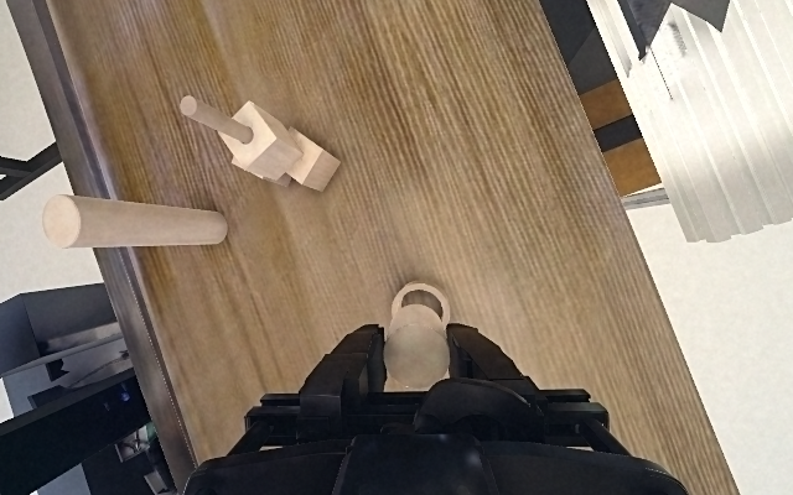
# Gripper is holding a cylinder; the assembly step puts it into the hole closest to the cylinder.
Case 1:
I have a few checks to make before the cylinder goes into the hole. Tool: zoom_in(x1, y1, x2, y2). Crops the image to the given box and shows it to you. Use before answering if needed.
zoom_in(350, 260, 480, 390)
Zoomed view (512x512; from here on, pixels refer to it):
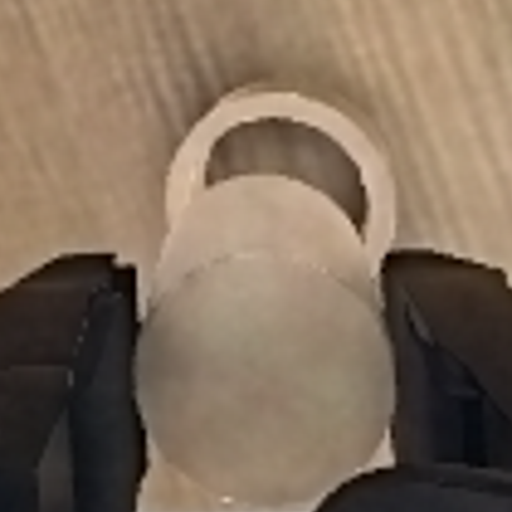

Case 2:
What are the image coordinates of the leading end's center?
(262, 275)

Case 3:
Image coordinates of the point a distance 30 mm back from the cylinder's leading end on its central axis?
(264, 381)

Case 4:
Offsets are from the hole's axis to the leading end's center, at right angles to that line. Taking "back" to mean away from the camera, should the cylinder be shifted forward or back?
back

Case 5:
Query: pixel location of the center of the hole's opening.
(277, 207)

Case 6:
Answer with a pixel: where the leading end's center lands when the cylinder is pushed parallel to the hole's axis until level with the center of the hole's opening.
(289, 198)

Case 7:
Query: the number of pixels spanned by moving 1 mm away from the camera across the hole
5.5

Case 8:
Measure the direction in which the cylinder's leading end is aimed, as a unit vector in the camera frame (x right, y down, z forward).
[0.08, -0.05, 1.00]

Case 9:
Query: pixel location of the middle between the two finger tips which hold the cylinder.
(263, 349)

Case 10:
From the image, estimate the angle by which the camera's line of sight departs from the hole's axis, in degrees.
18°

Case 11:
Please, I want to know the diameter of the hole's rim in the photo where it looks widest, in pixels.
184 px

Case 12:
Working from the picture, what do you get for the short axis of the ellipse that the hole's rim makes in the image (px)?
172 px

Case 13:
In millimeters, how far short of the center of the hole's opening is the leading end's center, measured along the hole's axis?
Hard to tell from this far: roughly 23 to 41 mm. A closer look would help.

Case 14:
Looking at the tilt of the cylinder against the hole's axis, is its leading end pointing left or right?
Left

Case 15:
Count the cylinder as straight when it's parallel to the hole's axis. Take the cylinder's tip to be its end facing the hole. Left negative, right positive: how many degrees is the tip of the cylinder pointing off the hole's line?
-7°
